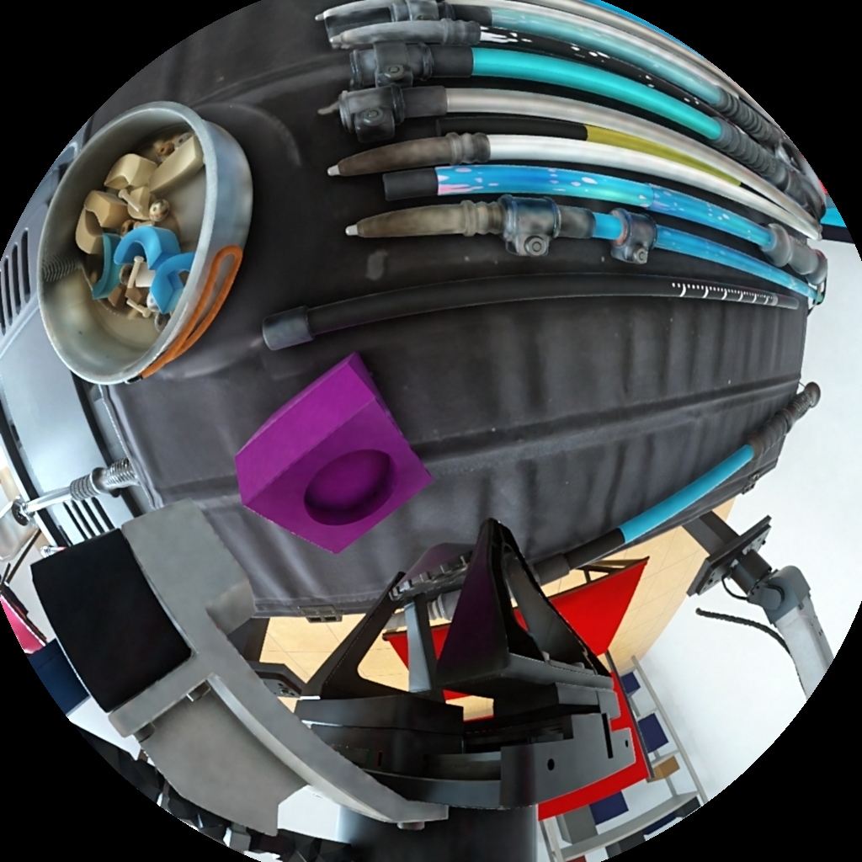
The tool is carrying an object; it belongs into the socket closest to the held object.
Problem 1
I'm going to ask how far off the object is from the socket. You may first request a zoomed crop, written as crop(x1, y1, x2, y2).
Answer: crop(220, 350, 520, 650)
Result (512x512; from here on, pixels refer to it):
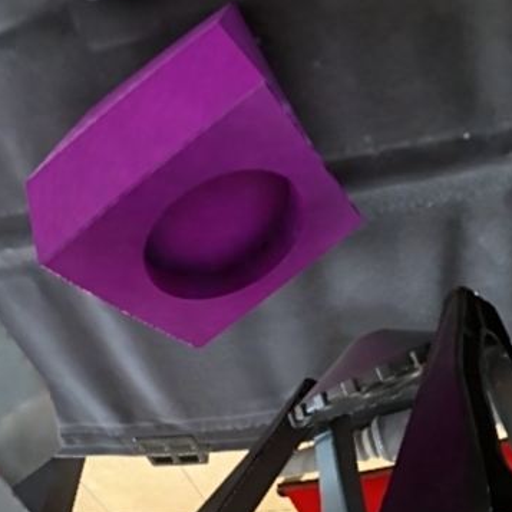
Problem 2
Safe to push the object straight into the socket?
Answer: No. Tilt the object's rear end 11° right and 12° closer to the camera, pivoting on its leading end. Move the object 17 mm left and 27 mm closer to the camera. Then push it straight in.
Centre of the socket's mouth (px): (227, 240)
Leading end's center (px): (369, 337)
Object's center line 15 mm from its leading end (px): (393, 389)
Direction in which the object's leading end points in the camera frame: [-0.39, -0.77, 0.51]
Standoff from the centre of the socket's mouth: 31 mm
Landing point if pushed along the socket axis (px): (312, 258)
